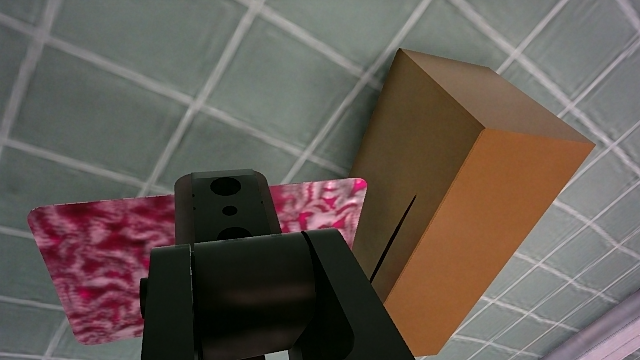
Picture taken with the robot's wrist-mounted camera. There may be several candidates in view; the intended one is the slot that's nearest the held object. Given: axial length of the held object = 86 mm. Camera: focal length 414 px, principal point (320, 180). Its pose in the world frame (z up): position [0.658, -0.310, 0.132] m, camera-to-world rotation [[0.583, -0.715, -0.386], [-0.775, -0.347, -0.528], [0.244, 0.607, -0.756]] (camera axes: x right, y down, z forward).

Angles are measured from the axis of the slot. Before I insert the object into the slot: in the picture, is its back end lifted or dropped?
Dropped

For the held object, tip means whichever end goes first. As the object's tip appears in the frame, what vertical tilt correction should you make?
Tip tilted down

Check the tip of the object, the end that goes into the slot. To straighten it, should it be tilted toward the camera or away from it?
Away from it

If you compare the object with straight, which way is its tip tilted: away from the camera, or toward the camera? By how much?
Toward the camera, 4.7 degrees

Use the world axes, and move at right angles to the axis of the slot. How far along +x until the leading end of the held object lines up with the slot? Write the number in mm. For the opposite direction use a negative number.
-6.6

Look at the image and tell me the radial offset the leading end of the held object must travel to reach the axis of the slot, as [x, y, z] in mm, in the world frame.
[-6.6, -2.5, -2.2]

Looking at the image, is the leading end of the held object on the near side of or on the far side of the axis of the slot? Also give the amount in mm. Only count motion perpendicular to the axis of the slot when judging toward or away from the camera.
Near side, 6.6 mm

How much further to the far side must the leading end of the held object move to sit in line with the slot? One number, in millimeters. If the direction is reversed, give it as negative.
6.6

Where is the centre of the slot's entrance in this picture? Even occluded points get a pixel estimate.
(383, 255)

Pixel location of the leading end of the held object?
(352, 244)

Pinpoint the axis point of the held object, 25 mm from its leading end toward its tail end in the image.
(279, 255)

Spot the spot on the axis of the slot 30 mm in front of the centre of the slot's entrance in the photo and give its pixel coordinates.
(304, 254)

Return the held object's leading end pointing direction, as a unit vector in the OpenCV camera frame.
[0.95, -0.08, 0.30]

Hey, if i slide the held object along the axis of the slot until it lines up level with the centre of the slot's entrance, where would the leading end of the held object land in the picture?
(393, 245)

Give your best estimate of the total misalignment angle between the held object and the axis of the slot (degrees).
9.7 deg
